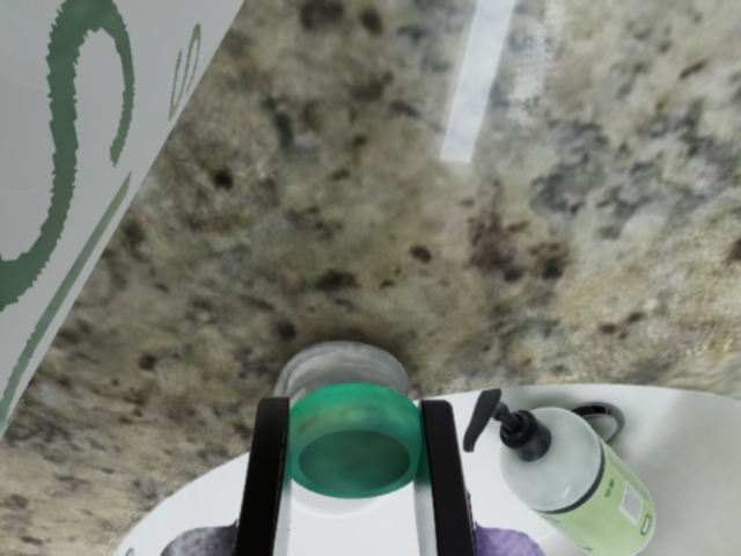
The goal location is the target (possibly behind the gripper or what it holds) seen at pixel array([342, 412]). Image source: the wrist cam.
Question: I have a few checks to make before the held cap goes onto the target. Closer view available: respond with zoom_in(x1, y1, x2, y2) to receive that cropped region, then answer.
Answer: zoom_in(250, 250, 520, 520)
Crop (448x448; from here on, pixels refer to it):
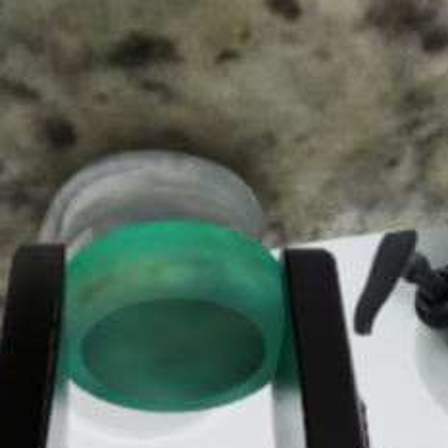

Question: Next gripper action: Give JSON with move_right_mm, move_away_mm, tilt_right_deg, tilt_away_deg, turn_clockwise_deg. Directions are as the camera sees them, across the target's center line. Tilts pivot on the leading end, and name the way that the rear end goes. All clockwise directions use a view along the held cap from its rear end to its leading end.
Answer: {"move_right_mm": -2.8, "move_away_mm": 1.9, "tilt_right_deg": -1, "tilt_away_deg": 0, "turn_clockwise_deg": 0}

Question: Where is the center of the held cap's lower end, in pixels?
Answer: [173, 293]

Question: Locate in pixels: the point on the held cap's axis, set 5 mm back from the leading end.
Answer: [173, 325]

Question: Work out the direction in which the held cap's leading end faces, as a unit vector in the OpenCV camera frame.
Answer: [-0.03, -0.64, 0.77]

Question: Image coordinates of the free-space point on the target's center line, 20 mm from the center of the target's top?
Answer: [149, 401]

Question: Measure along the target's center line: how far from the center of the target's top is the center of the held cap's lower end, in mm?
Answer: 5 mm

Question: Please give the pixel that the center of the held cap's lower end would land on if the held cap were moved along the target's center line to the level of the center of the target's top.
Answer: [173, 260]
